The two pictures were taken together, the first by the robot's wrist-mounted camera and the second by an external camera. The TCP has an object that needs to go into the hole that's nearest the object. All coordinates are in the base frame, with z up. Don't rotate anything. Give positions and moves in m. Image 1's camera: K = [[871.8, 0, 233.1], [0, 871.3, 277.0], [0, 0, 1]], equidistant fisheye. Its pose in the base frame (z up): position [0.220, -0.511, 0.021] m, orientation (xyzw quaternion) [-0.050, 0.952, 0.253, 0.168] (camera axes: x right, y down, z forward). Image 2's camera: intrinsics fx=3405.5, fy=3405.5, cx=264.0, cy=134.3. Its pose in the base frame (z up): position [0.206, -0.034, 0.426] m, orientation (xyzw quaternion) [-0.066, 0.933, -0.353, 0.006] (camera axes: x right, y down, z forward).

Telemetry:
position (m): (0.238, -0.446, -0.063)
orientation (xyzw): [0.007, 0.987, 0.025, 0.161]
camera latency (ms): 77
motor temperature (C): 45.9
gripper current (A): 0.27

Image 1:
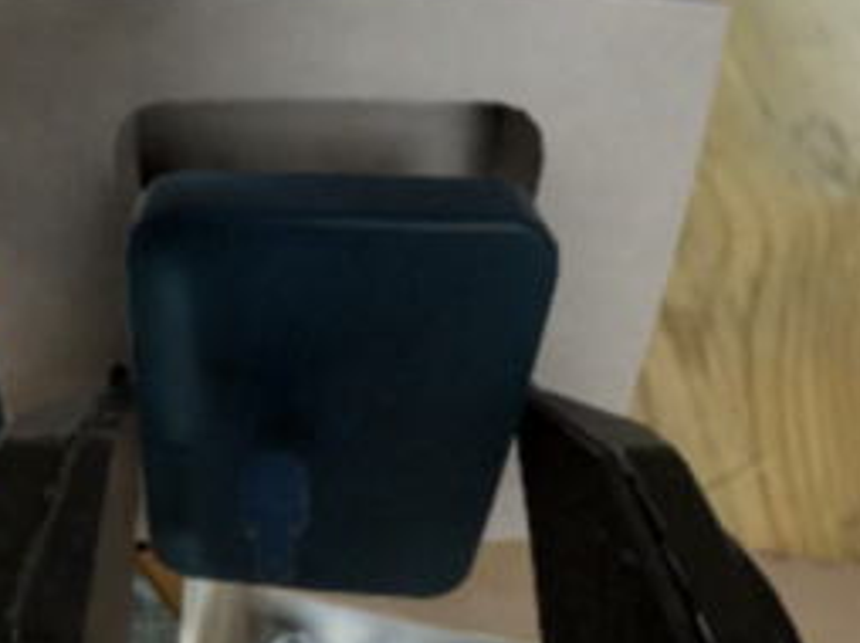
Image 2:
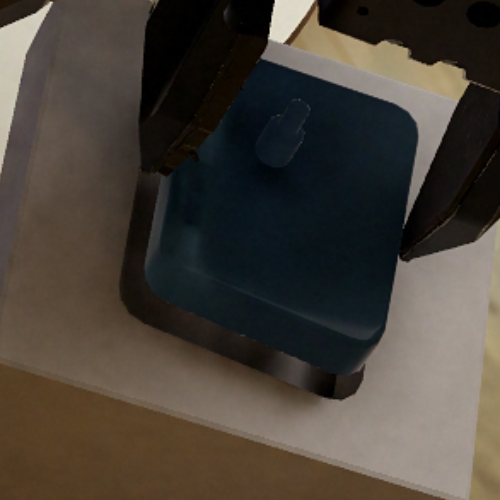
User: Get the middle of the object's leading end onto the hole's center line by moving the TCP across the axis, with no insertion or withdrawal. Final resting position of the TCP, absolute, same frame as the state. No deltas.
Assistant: (0.238, -0.449, -0.063)
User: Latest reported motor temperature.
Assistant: 45.9 C
